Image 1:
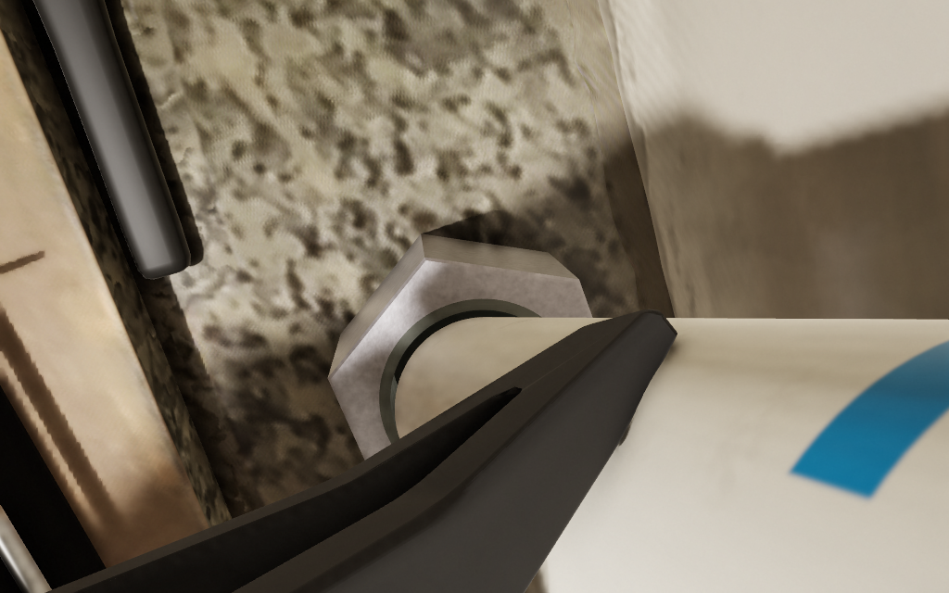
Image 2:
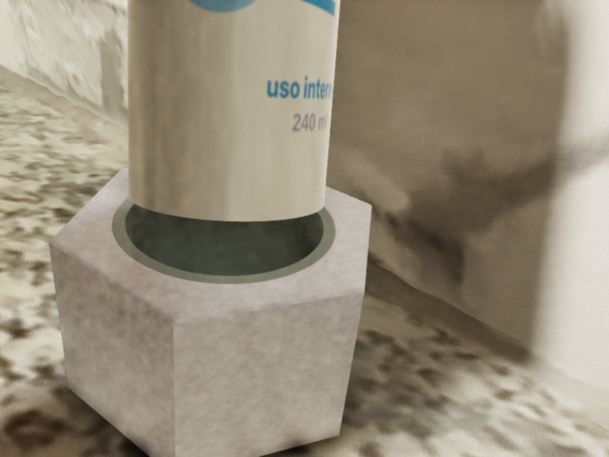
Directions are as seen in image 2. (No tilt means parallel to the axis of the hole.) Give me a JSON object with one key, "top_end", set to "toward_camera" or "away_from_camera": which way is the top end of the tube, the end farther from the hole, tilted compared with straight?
{"top_end": "away_from_camera"}
